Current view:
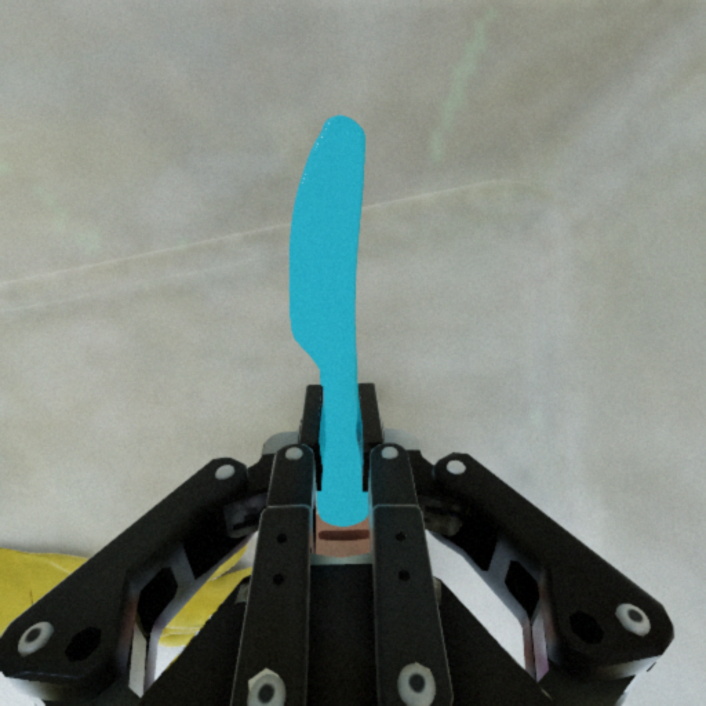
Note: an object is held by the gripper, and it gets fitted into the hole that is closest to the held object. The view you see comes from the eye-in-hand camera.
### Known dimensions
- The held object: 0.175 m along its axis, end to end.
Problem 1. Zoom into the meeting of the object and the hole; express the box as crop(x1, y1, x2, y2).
crop(180, 370, 440, 630)
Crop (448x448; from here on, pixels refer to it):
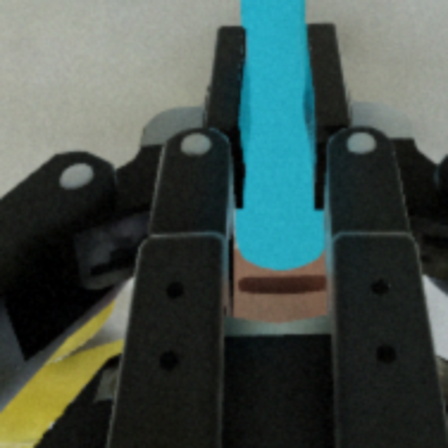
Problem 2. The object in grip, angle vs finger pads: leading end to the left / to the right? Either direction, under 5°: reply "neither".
neither
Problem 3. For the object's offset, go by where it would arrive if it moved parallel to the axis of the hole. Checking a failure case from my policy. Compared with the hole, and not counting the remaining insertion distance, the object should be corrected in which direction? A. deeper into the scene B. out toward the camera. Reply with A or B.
B
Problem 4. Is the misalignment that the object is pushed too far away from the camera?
Yes
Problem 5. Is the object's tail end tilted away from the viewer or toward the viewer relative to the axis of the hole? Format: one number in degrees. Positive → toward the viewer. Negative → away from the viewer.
14
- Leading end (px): (282,264)
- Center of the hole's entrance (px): (284,285)
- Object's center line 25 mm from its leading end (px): (280,205)
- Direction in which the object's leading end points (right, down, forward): [0.01, 0.87, 0.50]
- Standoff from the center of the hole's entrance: 4.7 mm
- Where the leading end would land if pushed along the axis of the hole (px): (282,277)
